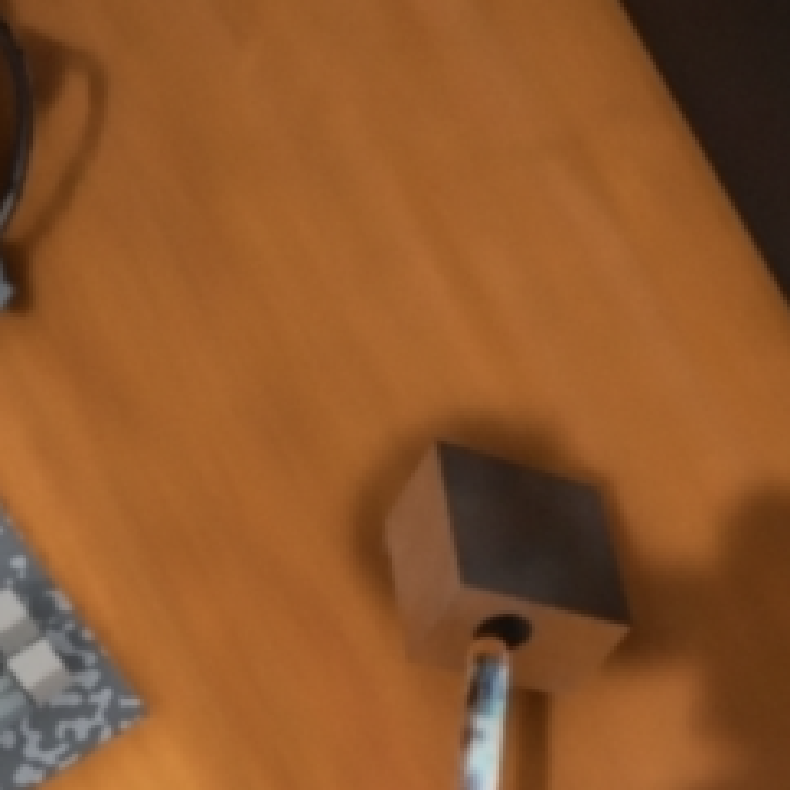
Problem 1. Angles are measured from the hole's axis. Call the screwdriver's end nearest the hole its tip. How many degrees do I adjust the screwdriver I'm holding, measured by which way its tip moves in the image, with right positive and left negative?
-10°
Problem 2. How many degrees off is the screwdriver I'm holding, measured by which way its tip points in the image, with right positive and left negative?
10°
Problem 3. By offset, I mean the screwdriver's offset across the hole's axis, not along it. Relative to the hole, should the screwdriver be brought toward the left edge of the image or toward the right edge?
It should be brought toward the right edge.
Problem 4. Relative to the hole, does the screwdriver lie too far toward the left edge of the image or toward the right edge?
It lies too far toward the left edge.
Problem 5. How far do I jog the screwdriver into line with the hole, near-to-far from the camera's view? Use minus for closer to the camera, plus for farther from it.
+9.6 mm
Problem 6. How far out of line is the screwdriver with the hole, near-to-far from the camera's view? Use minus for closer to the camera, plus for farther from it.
-9.6 mm
